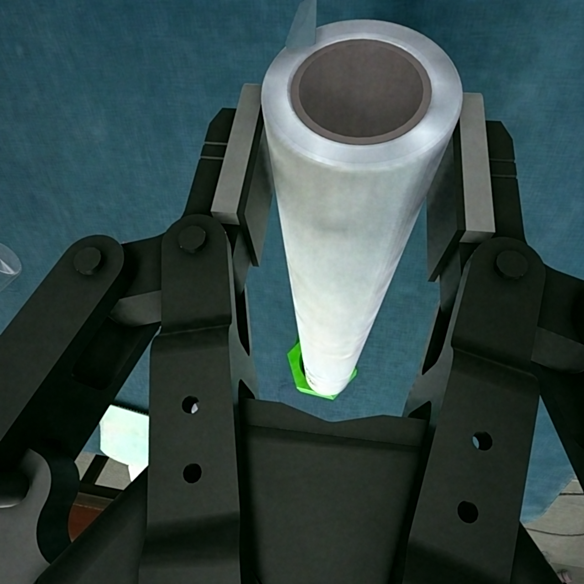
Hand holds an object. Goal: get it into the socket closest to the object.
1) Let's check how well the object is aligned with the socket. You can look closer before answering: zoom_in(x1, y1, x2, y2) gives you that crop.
zoom_in(270, 340, 410, 480)
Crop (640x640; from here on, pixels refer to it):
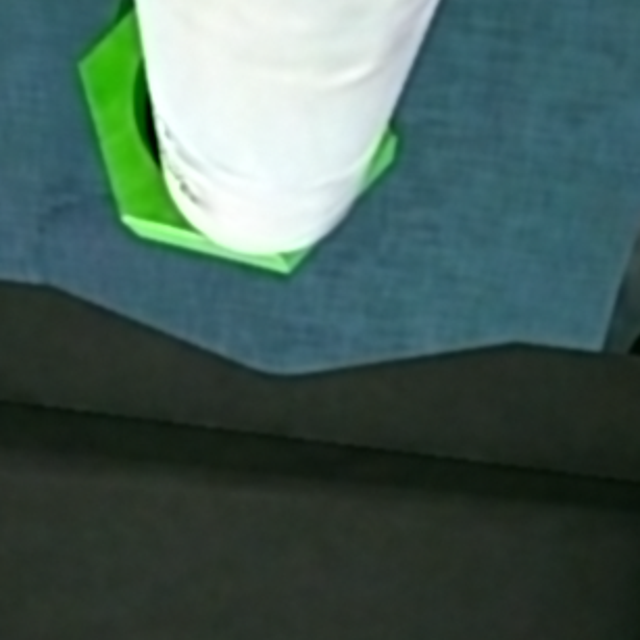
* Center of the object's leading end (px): [263, 151]
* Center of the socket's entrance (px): [234, 98]
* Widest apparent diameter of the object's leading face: 205 px
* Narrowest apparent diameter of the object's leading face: 199 px
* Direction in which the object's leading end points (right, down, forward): [0.06, 0.36, 0.93]
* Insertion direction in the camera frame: [0.12, 0.32, 0.94]

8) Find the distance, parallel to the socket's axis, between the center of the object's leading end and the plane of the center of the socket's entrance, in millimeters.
Hard to tell when looking along the axis: probably 0 to 36 mm. A side view would settle it.
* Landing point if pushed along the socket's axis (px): [264, 154]

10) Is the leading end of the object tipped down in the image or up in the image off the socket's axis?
Down

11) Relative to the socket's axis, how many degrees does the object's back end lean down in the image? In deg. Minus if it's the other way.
-3

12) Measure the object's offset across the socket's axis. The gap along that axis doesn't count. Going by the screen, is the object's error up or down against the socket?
The error is down on the screen.

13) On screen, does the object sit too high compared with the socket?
No
